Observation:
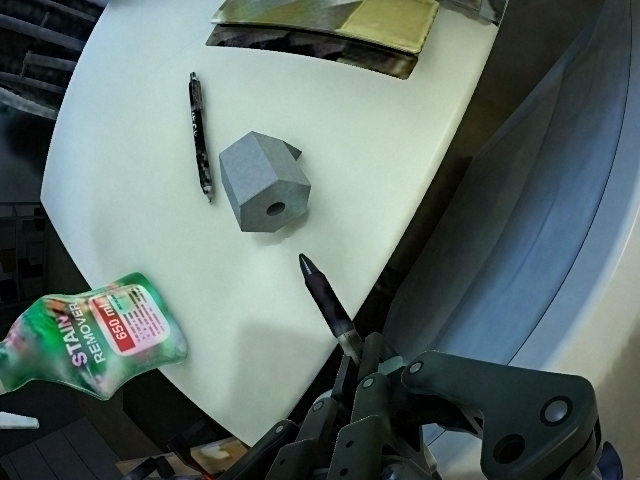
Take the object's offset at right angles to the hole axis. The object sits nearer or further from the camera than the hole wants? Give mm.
Further, 2.2 mm.
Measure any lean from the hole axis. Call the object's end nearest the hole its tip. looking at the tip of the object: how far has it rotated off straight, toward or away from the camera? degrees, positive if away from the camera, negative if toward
+3°
